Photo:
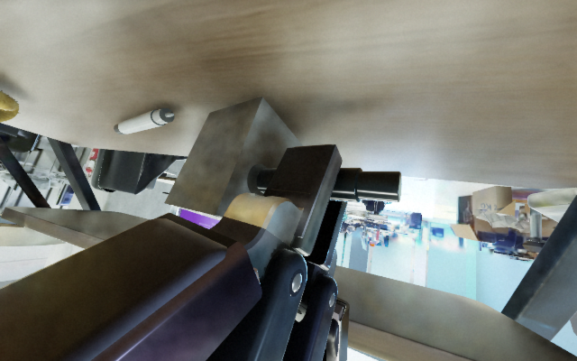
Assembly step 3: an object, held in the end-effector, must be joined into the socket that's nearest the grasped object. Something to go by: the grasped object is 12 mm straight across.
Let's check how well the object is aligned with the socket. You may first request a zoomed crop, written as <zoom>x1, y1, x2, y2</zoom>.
<zoom>180, 130, 280, 230</zoom>
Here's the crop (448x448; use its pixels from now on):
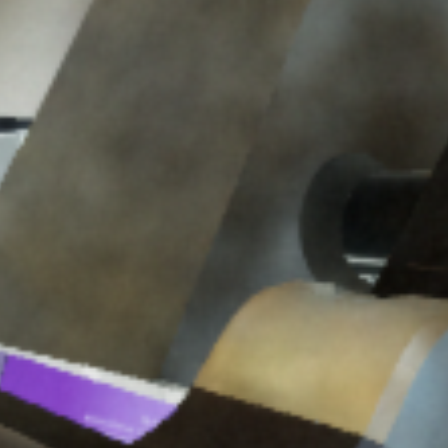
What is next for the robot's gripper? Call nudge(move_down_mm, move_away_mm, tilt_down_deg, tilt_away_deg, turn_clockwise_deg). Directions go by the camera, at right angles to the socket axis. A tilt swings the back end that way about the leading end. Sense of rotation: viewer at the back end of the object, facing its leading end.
nudge(-0.2, 1.5, 0, 1, 0)
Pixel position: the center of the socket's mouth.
(355, 225)
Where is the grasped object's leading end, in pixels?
(379, 227)
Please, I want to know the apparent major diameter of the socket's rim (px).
146 px
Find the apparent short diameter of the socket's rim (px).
103 px
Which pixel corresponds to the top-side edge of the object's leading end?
(381, 172)
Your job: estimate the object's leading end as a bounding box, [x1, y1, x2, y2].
[339, 172, 415, 283]
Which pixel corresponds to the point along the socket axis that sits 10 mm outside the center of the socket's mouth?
(423, 228)
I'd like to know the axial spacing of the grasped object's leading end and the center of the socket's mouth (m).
0.0051 m
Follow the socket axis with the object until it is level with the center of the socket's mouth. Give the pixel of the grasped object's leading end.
(345, 226)
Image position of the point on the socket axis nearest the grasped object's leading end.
(388, 226)
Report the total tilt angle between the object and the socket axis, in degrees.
1°
